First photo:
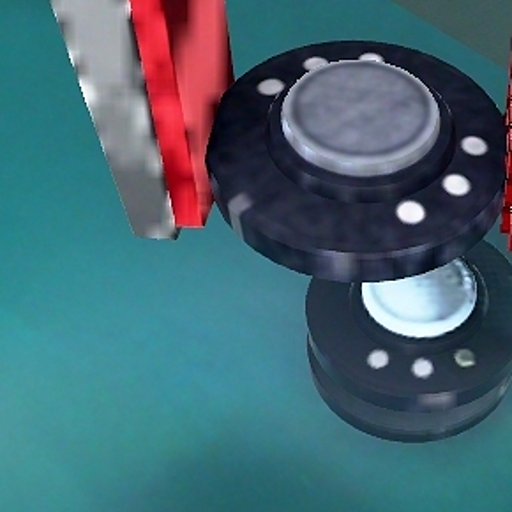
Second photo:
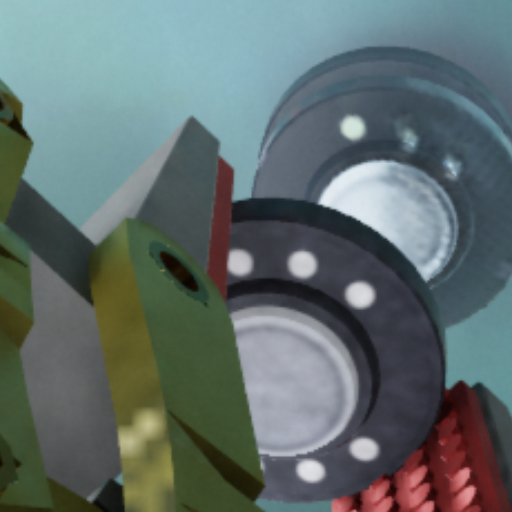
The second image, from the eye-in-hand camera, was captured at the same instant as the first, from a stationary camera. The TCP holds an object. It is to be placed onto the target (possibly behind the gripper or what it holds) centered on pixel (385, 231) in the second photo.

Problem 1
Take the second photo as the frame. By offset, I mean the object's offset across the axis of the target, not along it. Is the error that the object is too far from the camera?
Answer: Yes
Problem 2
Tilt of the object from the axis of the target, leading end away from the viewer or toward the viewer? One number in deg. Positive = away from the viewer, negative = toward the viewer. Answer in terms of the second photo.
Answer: -2
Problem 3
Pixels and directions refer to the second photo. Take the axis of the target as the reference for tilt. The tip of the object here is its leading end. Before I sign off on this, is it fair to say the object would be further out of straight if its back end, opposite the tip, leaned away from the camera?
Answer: Yes
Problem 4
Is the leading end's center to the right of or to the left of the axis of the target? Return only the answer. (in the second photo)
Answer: Left
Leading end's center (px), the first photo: [363, 168]
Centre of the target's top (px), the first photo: [420, 283]
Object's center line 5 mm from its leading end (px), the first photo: [362, 138]
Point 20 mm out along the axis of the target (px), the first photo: [424, 193]
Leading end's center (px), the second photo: [283, 340]
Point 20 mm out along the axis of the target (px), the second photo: [377, 306]
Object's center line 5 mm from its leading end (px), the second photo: [278, 364]
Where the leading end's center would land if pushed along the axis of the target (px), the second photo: [308, 224]
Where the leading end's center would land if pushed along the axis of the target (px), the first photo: [368, 313]
